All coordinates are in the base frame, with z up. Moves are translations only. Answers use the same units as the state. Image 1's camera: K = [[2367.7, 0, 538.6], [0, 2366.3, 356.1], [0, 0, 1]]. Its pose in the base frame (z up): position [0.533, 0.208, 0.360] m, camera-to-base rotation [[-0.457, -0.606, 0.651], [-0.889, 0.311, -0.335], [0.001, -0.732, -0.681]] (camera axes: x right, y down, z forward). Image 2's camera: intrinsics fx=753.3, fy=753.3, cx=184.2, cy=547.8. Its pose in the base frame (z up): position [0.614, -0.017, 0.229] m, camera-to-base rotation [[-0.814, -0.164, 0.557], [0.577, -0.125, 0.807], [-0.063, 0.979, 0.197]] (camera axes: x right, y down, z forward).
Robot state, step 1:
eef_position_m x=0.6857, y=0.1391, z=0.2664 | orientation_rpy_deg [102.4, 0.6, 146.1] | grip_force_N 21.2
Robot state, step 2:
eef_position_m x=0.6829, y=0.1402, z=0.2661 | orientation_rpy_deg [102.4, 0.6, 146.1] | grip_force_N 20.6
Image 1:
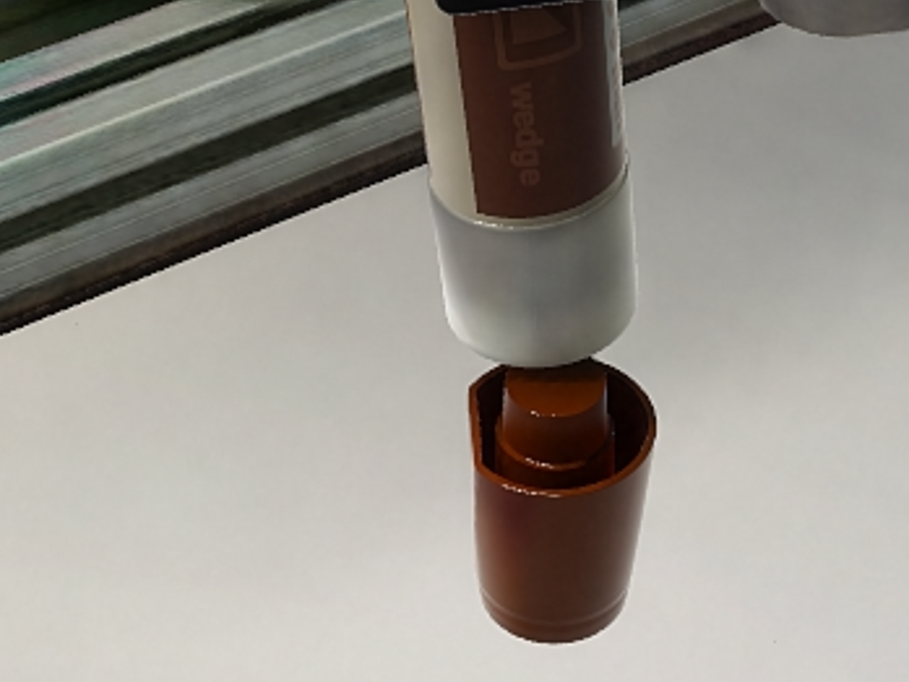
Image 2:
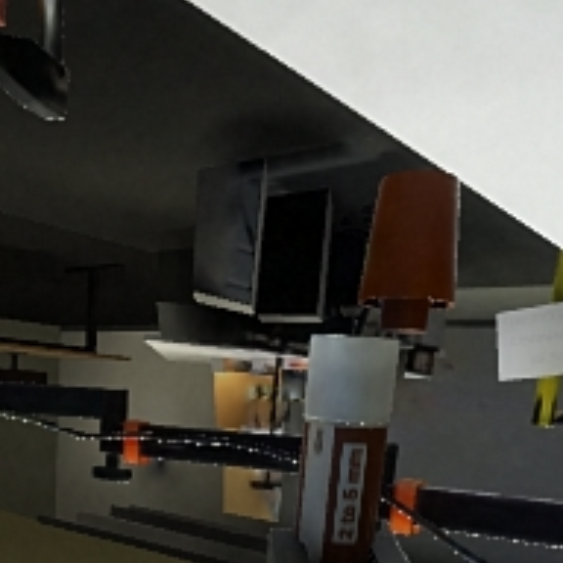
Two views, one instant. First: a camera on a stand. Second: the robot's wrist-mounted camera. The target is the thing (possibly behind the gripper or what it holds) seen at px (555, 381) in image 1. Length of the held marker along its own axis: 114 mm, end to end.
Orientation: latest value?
[102.4, 0.6, 146.1]
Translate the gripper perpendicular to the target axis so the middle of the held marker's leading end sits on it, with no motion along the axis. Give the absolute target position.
x=0.6744, y=0.1432, z=0.2661
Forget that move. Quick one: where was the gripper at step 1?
x=0.6857, y=0.1391, z=0.2664
